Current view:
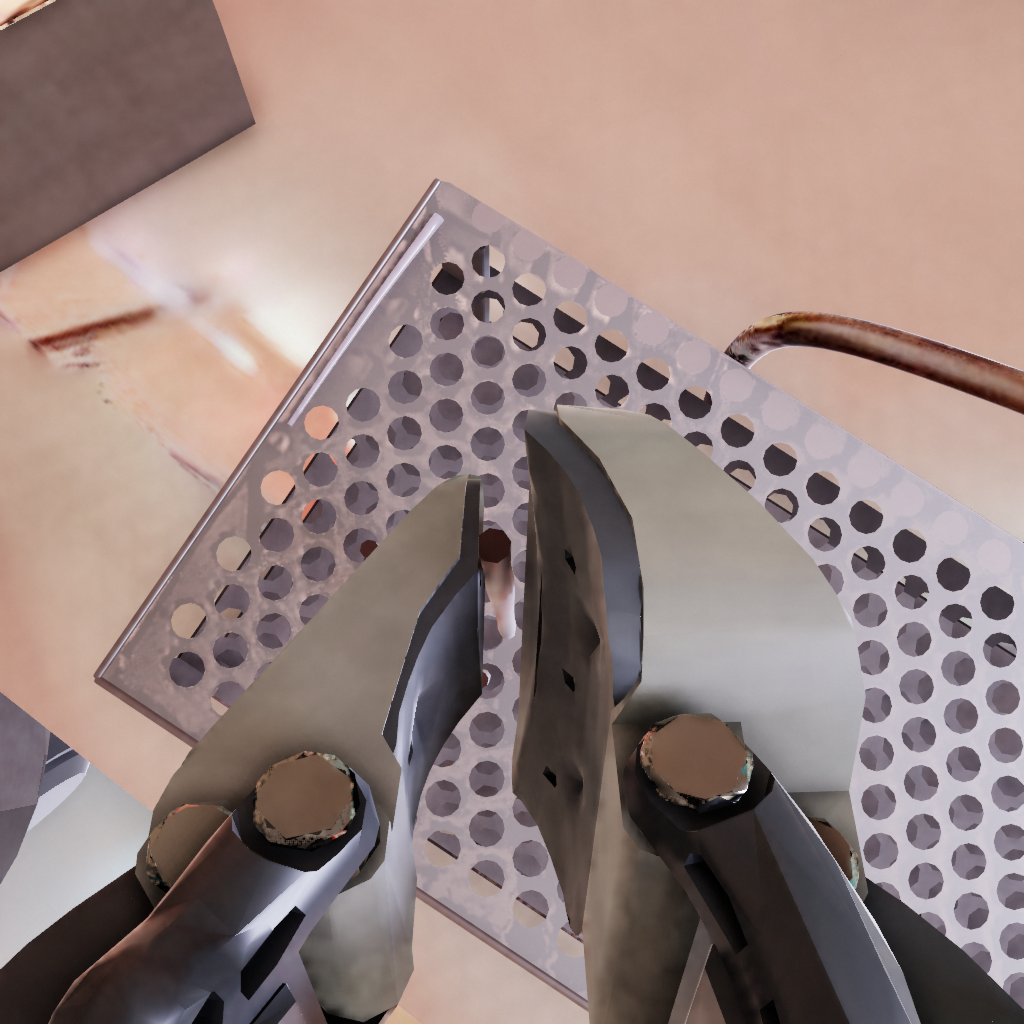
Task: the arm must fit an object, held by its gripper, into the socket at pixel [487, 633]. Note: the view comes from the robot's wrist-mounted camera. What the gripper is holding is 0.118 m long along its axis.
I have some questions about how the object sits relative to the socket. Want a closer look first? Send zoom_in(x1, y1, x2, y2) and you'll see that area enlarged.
zoom_in(450, 580, 560, 690)
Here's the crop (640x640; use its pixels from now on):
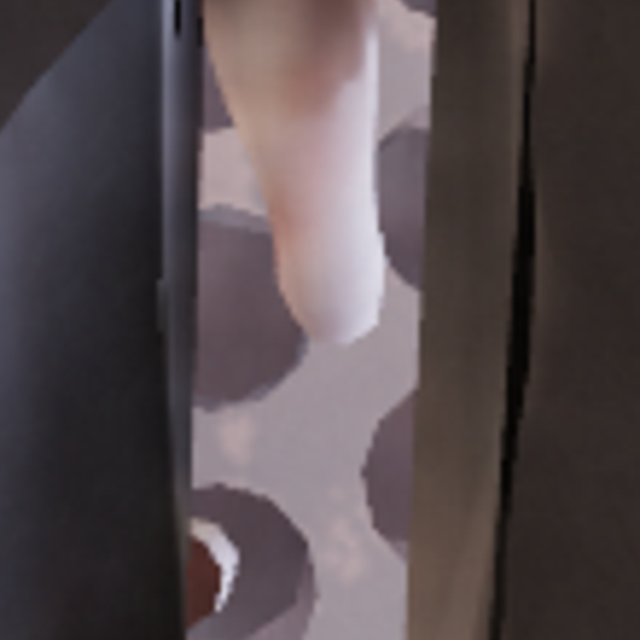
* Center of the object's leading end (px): (336, 299)
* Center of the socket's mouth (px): (217, 308)
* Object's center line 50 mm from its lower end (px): (314, 168)
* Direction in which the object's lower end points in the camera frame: [0.01, 0.18, 0.98]
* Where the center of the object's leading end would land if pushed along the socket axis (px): (326, 303)
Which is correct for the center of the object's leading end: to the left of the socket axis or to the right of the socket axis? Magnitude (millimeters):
Right, 4 mm
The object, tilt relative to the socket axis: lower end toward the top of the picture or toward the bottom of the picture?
Down
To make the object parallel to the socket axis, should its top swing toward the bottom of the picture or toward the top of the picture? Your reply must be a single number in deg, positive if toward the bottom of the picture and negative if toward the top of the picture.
3.9
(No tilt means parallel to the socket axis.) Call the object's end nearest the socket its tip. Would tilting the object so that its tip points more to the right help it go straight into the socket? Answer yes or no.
no
